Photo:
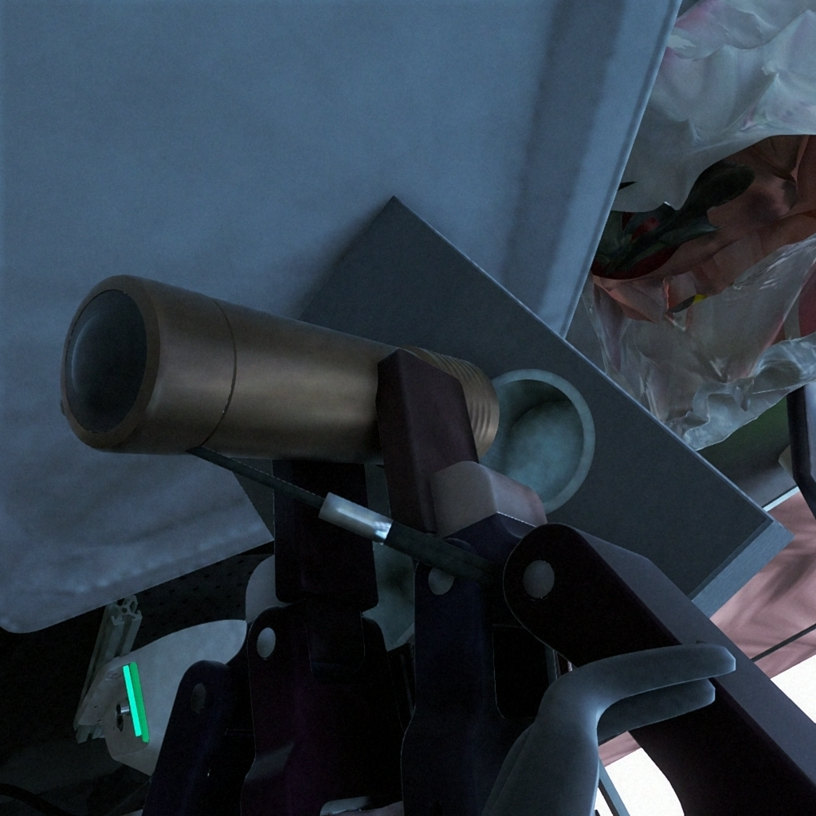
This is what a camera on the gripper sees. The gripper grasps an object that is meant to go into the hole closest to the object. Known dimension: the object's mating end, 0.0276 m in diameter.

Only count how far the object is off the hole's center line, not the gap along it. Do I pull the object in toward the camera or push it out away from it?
Pull it in toward the camera, 15.6 mm.
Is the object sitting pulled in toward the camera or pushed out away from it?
Pushed out away from the camera, 15.6 mm.
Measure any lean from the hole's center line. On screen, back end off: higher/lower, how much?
Lower, 8°
